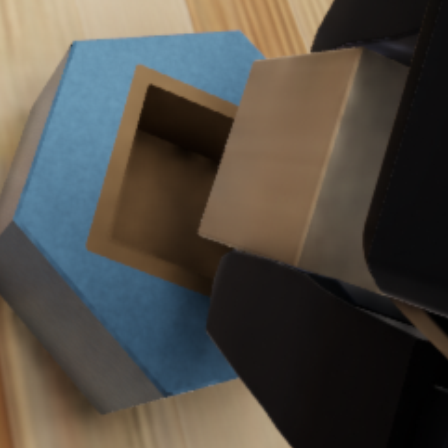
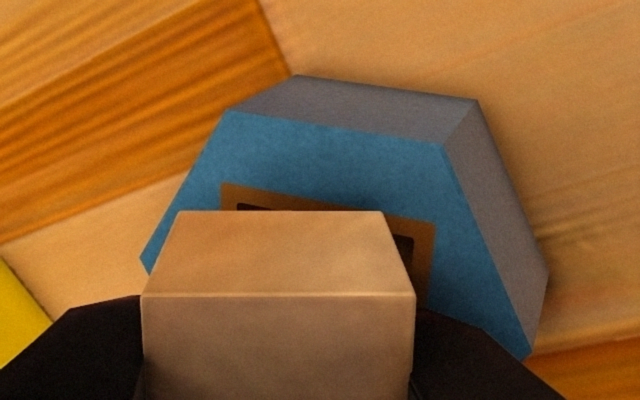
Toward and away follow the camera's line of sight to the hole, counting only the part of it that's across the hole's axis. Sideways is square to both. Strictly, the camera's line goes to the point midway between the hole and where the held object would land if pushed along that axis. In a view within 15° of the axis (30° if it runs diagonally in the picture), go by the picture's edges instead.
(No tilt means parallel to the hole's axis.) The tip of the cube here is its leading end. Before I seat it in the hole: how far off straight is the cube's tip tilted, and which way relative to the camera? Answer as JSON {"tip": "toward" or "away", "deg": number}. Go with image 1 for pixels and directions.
{"tip": "away", "deg": 15}
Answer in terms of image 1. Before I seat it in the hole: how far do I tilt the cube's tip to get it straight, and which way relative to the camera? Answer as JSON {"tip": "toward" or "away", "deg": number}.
{"tip": "toward", "deg": 15}
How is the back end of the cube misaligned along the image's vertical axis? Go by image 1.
Tilted down
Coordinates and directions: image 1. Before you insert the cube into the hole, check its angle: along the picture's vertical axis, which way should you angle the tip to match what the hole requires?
Down
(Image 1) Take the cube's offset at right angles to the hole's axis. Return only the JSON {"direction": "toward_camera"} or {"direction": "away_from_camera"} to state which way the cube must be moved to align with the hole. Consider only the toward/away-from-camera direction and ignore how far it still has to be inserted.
{"direction": "toward_camera"}
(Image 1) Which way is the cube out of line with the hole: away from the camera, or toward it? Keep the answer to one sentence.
It is out of line away from the camera.
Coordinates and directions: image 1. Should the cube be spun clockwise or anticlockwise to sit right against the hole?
clockwise
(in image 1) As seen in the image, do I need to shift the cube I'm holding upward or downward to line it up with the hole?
upward
